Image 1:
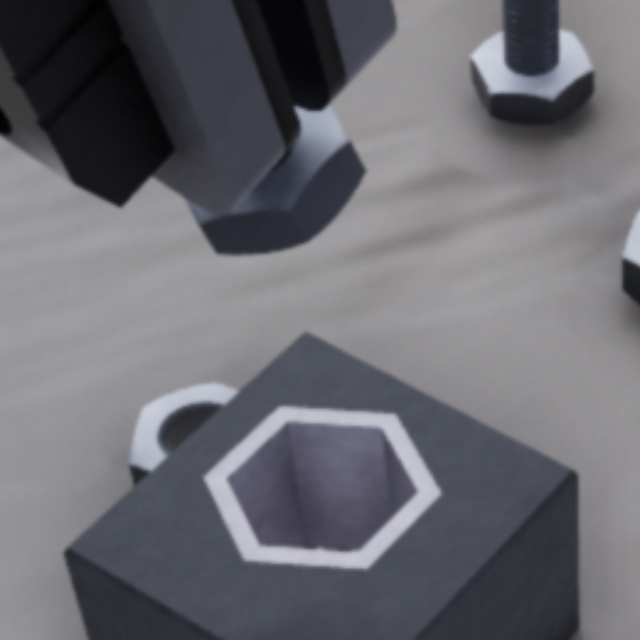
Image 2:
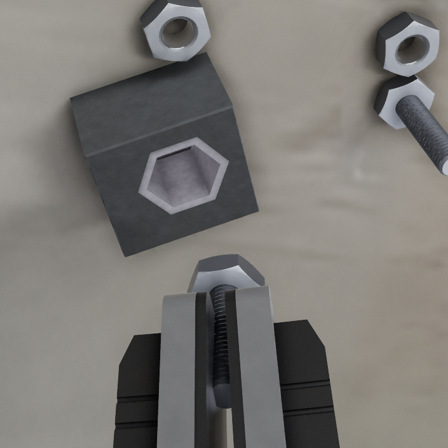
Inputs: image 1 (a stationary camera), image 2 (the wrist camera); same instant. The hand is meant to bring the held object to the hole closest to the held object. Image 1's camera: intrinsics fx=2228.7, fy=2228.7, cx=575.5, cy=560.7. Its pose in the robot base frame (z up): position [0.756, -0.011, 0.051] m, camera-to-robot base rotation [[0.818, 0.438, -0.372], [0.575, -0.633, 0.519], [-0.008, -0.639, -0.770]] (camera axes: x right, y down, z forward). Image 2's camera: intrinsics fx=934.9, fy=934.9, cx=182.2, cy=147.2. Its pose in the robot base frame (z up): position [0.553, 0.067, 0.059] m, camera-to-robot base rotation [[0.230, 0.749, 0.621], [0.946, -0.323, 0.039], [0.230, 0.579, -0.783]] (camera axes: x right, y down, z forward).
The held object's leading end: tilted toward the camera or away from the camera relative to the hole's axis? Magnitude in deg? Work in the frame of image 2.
Away, 11°

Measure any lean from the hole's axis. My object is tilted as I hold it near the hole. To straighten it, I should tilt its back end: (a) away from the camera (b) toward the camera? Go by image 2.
a

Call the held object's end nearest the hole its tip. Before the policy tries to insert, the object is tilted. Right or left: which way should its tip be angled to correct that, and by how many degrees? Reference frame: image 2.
Left, 13 degrees

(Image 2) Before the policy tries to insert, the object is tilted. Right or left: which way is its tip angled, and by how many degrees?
Right, 13 degrees

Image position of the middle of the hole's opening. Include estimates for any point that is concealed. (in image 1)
(321, 485)

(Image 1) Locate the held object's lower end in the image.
(279, 189)

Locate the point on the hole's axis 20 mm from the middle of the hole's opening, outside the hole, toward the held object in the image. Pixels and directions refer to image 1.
(295, 301)

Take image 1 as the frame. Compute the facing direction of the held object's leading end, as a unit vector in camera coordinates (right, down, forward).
[0.28, 0.54, 0.80]

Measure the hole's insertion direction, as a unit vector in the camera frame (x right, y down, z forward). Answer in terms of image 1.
[0.01, 0.64, 0.77]

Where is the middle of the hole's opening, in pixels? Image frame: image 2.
(183, 176)

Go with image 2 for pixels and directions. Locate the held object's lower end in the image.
(225, 282)

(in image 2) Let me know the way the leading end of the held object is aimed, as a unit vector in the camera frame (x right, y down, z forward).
[0.04, -0.50, 0.86]

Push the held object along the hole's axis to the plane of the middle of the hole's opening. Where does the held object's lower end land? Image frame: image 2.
(184, 175)

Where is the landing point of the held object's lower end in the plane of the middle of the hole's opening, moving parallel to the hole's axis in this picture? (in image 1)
(321, 481)

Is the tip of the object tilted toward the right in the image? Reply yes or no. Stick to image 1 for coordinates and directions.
yes

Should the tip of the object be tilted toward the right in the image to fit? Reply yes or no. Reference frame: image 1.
no
